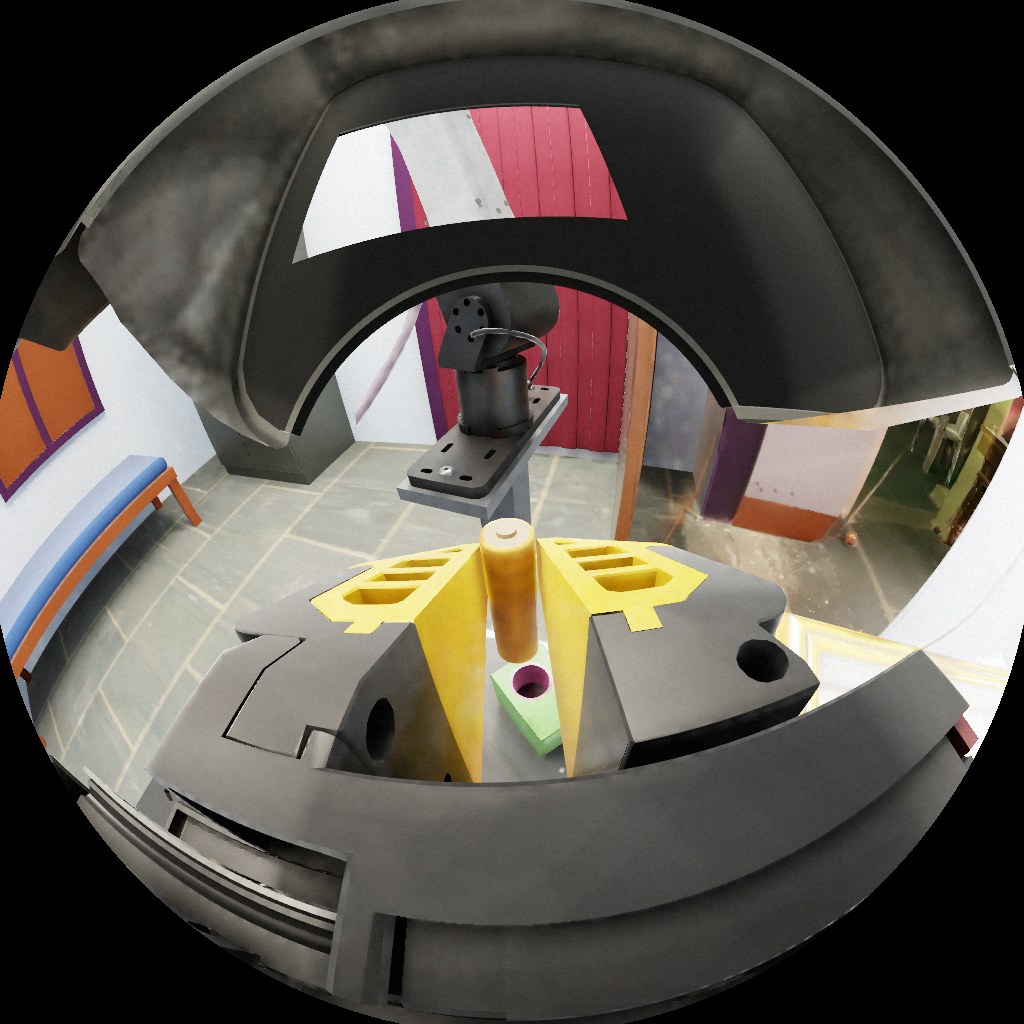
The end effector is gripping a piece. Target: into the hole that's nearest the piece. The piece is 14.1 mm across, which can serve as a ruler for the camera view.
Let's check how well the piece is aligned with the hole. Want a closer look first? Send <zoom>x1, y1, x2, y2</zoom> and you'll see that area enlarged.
<zoom>390, 520, 610, 740</zoom>
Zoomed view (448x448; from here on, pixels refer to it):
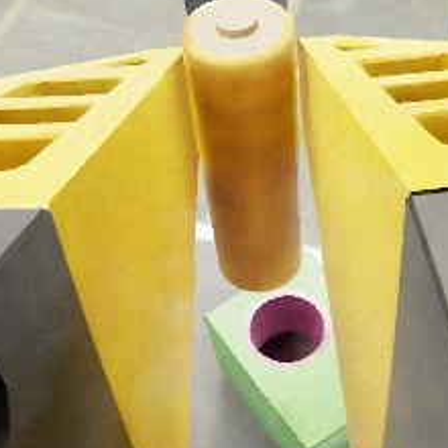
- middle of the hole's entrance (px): [287, 328]
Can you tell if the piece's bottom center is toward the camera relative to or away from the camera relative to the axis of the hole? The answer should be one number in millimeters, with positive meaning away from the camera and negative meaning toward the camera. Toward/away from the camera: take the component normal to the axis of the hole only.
0.3
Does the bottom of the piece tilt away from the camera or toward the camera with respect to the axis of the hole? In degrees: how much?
7 degrees toward
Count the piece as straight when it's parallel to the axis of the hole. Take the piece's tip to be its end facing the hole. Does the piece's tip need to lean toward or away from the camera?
It needs to lean away from the camera.
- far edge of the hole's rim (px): [283, 295]
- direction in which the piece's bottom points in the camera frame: [0.07, 0.84, 0.54]
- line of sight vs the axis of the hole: 23 degrees
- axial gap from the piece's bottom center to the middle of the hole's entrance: 30.5 mm
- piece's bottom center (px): [260, 260]
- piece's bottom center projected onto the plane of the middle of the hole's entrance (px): [269, 328]
